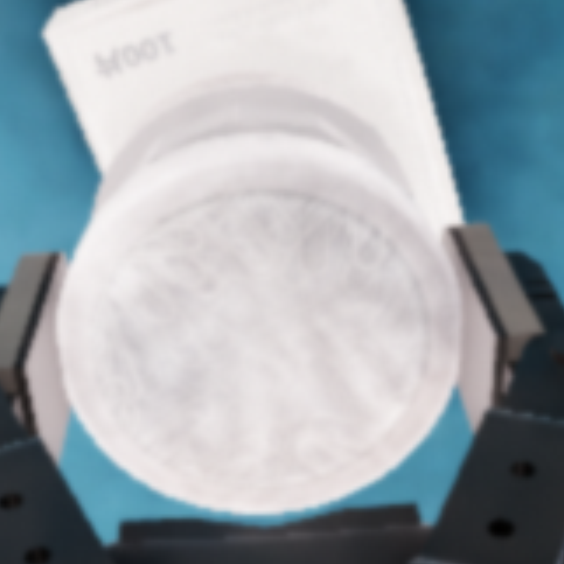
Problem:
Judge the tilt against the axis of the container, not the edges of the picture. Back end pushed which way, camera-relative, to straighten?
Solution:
Away from the camera.
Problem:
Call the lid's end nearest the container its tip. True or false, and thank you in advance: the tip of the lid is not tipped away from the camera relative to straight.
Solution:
False
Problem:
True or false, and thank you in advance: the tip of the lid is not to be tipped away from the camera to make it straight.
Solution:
True
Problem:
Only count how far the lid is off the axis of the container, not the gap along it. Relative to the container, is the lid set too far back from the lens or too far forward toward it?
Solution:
Too far forward toward the lens, 3 mm.
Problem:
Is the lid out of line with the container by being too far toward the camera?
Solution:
Yes
